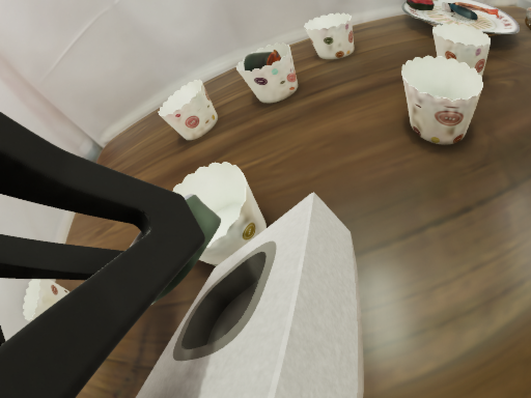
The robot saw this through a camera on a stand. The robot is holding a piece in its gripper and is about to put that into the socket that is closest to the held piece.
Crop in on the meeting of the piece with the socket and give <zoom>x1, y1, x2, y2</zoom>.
<zoom>90, 168, 320, 398</zoom>
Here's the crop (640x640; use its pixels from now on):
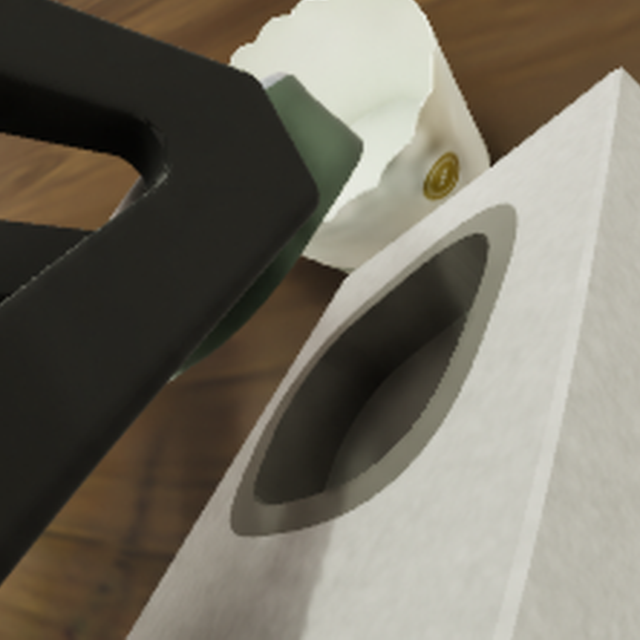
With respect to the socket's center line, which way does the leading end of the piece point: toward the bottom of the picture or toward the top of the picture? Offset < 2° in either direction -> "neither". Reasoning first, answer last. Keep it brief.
Leading end at [258, 267]
10 mm back along its center line: [191, 206]
If it were straight, that would be at [192, 205]
The difference has a component of 1.7 px toward the bottom of the picture
At about 8.88 px/mm, that's 1.7 / 8.88 = 0.2 mm
Its back end leans asin(0.2 / 10) = 1° that way, so its leading end points toward the top of the picture
So: neither
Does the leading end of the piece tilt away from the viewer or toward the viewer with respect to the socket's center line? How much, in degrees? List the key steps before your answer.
If it were straight, the piece would be seen about 85° from end-on
It's seen about 82° from end-on
Its back end leans 85 - 82 = 3° toward the viewer, so its leading end points away from the viewer
So: 3° away
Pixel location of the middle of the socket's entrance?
[366, 369]
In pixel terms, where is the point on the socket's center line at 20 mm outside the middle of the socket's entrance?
[232, 252]
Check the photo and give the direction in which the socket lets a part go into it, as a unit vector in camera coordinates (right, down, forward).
[0.70, 0.70, 0.14]
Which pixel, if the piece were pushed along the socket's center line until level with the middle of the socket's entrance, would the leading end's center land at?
[368, 362]
